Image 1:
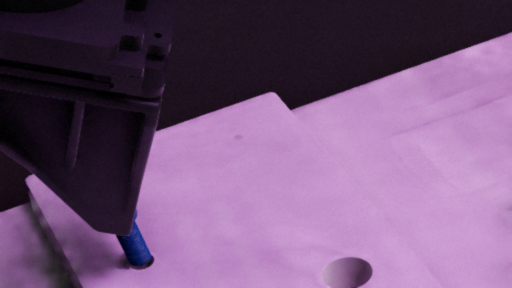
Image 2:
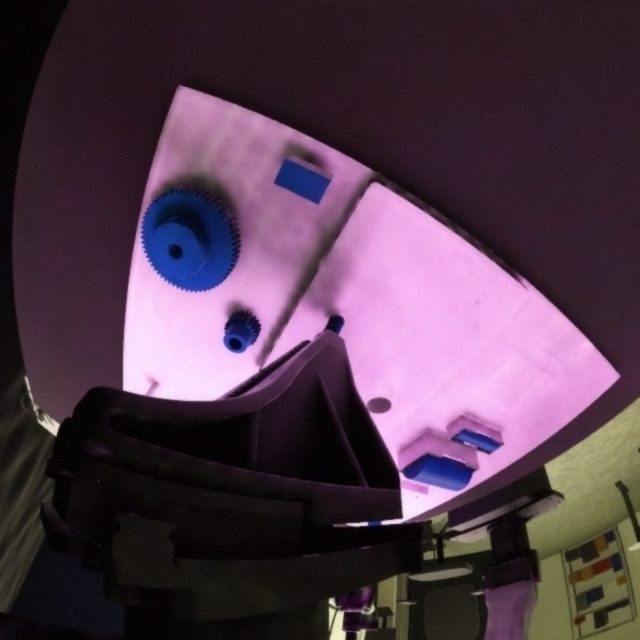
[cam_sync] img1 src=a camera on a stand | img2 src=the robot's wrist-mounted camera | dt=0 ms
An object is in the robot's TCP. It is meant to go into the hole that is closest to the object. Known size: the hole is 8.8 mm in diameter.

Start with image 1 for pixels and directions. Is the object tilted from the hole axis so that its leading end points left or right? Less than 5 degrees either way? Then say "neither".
right
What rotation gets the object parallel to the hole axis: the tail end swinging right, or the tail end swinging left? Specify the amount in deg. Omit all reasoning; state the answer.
right, 9.7 degrees
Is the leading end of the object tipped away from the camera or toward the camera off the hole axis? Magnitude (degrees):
away, 3.2 degrees
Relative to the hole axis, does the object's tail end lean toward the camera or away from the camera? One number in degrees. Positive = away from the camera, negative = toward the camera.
-3.2
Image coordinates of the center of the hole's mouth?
(141, 261)
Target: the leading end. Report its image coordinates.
(140, 259)
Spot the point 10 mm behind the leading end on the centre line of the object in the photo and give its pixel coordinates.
(130, 239)
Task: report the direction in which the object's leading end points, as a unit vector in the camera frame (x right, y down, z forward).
[0.29, 0.74, 0.61]
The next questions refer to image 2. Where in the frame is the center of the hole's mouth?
(336, 321)
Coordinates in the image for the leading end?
(336, 322)
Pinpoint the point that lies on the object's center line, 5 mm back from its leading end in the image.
(334, 326)
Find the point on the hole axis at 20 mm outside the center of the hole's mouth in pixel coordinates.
(333, 344)
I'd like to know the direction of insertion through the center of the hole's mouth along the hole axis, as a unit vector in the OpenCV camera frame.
[0.12, -0.56, 0.82]
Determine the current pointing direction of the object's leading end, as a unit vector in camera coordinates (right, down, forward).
[0.29, -0.49, 0.83]
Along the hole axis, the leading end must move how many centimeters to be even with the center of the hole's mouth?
0.09 cm
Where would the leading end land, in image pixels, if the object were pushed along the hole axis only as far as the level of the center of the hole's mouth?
(336, 321)
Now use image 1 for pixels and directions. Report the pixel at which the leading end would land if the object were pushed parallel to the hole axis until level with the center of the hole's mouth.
(140, 261)
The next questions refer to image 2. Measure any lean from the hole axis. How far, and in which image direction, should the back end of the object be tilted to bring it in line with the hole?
9.8° to the right
